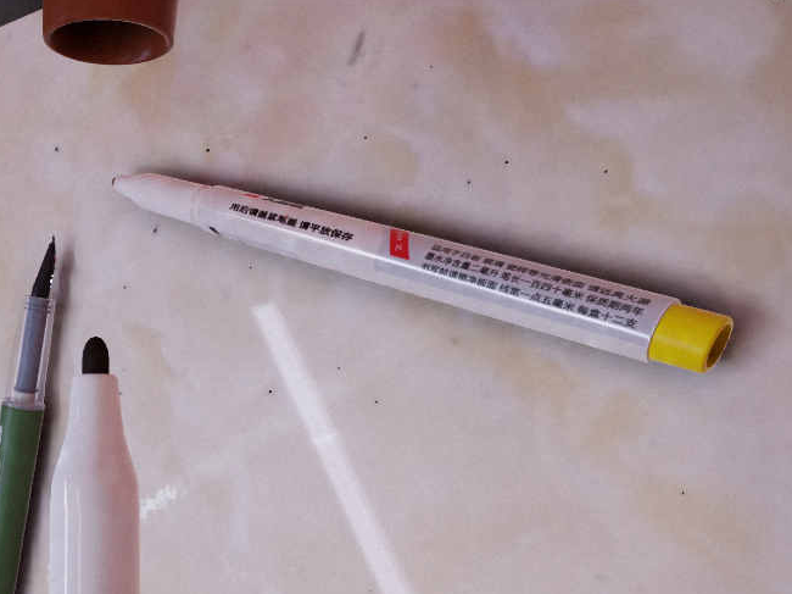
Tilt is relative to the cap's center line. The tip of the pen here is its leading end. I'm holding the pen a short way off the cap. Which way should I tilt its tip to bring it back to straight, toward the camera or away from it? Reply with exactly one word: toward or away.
toward

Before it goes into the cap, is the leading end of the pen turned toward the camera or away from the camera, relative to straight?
away

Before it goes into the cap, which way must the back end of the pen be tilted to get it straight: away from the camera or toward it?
The back end must be tilted 2° away from the camera.

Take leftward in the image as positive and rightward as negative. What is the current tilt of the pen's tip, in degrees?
3°

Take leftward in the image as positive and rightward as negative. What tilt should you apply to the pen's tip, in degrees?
-3°

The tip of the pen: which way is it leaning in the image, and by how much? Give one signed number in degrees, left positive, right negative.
3°

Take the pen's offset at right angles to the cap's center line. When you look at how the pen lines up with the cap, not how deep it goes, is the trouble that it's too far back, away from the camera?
Yes
